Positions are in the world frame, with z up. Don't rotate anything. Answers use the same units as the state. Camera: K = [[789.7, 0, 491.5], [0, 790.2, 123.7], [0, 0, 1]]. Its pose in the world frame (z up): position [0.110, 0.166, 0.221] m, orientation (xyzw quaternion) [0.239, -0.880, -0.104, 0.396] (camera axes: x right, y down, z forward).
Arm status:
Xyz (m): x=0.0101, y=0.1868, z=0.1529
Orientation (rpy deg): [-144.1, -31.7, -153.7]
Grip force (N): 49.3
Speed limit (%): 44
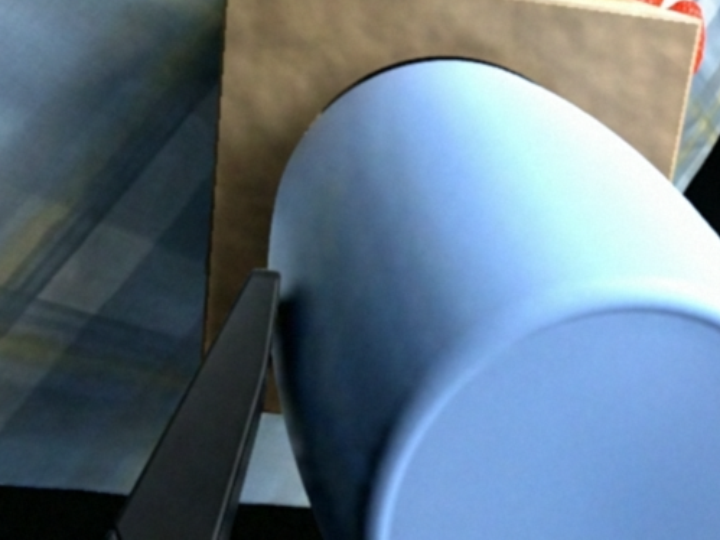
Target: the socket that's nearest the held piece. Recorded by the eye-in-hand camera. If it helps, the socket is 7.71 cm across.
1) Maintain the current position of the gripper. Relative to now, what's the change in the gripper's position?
x=0.0000, y=0.0000, z=0.0000
